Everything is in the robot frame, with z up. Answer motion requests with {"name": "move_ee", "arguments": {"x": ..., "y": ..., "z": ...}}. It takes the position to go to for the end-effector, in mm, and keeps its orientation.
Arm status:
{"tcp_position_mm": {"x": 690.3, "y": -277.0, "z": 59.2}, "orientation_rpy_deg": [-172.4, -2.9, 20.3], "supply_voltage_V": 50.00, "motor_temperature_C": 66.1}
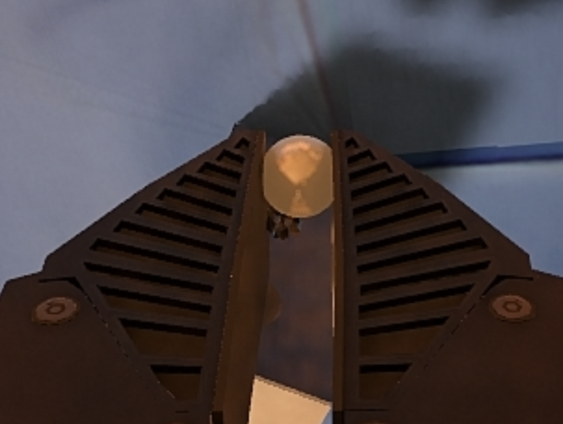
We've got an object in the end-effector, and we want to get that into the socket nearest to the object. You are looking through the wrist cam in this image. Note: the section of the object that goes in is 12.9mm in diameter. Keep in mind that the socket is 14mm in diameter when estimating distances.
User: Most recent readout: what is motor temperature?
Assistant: 66.1 C
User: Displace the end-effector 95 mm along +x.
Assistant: {"name": "move_ee", "arguments": {"x": 785.3, "y": -277.0, "z": 59.2}}
